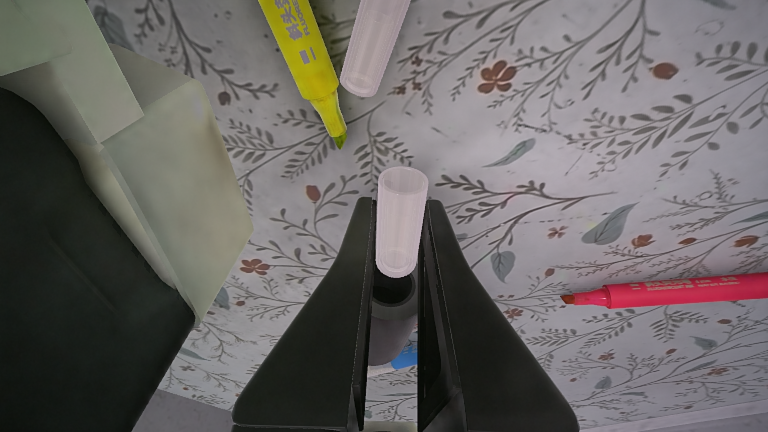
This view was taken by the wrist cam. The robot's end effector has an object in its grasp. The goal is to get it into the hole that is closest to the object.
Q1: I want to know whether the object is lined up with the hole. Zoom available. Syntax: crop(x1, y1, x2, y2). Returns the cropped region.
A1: crop(310, 140, 510, 340)
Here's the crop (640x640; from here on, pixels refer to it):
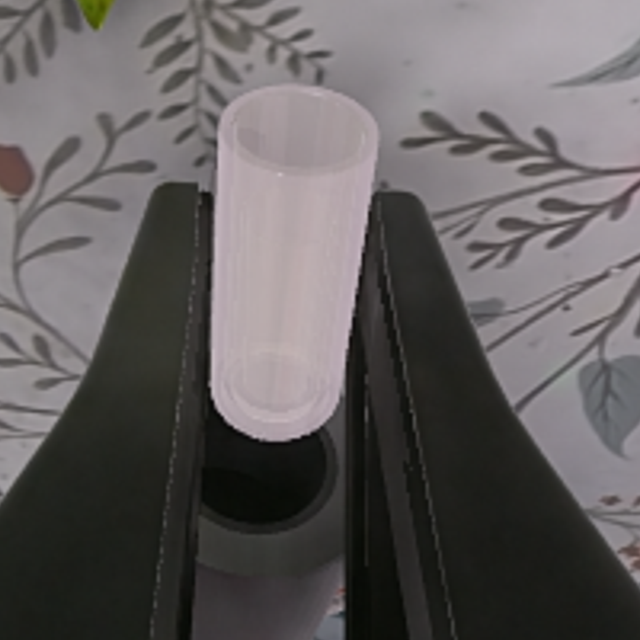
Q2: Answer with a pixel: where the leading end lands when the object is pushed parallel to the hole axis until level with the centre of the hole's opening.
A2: (252, 453)
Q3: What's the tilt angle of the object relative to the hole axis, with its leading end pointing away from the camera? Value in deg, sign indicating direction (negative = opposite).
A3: -3
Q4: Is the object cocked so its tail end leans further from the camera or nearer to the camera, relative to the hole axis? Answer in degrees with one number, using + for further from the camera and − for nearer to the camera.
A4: 3
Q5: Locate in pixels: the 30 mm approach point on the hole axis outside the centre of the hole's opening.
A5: (308, 293)
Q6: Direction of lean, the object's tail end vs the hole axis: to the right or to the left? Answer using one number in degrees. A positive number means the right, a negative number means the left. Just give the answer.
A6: -10
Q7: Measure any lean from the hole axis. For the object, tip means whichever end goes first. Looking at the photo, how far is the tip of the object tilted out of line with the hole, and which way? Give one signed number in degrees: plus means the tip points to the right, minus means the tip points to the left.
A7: 10°
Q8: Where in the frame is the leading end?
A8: (274, 392)
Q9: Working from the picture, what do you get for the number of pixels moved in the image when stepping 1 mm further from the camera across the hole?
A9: 6.8
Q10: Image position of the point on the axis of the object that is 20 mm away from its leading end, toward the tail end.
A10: (286, 259)
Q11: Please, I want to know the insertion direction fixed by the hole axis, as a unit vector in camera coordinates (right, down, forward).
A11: [-0.19, 0.68, 0.71]
